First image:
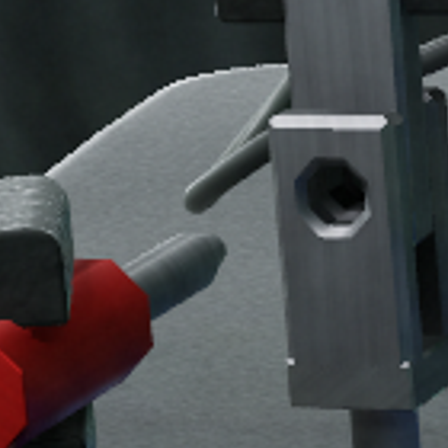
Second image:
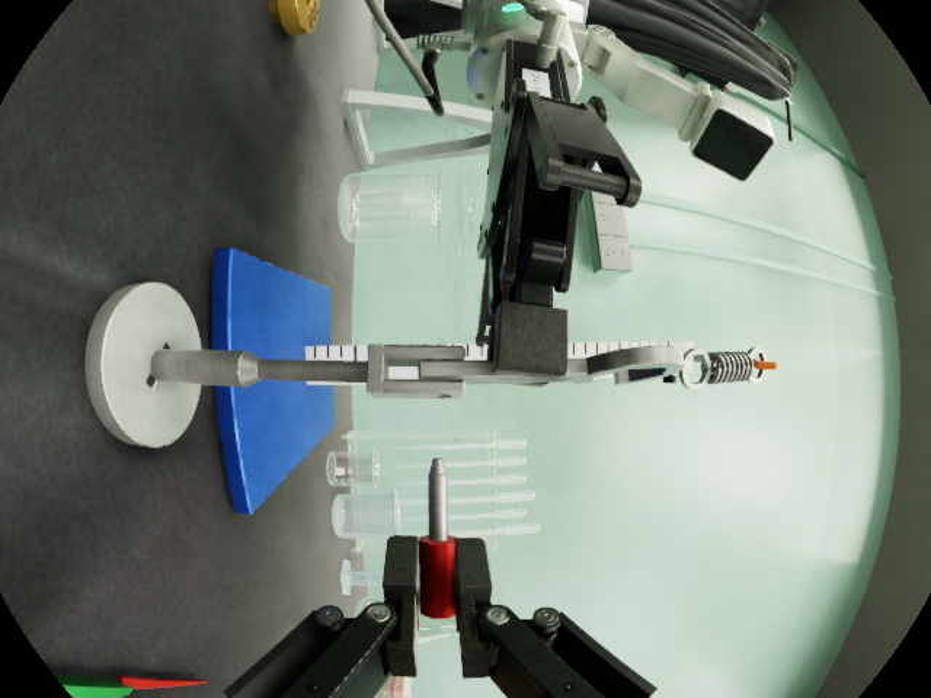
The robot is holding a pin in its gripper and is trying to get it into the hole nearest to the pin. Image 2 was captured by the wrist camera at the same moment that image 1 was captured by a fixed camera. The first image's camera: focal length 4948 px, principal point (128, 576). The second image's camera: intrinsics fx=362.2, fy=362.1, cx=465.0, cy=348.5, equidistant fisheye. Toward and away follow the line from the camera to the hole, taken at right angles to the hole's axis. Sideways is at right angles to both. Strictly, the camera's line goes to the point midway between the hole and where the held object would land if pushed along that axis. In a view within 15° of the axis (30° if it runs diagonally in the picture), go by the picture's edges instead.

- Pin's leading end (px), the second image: (438, 458)
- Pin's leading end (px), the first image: (212, 248)
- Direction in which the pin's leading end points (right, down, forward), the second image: [0.00, -0.97, 0.25]
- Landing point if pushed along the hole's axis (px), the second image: (437, 394)
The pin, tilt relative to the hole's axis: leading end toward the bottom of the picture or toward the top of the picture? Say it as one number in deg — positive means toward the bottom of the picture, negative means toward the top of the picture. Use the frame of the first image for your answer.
-1
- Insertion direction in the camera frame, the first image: [0.46, -0.30, 0.83]
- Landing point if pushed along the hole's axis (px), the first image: (299, 199)
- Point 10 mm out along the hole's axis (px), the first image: (282, 225)
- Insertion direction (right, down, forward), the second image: [-0.01, -0.96, 0.27]
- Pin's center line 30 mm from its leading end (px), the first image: (49, 347)
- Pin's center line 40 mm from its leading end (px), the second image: (439, 599)
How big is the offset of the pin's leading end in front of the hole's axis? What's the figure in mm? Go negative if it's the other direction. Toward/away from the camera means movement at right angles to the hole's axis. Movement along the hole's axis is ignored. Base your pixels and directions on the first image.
-3
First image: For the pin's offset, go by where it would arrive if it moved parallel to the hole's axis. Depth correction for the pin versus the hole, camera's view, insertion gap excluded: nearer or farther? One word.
nearer
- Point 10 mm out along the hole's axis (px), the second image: (438, 432)
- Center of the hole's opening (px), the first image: (333, 197)
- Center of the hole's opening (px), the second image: (438, 395)
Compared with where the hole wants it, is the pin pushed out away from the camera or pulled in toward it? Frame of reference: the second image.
Pulled in
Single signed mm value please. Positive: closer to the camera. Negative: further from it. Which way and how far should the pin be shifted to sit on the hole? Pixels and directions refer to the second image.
-3
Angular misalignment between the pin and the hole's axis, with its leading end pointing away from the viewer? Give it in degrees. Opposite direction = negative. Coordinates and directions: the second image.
-1
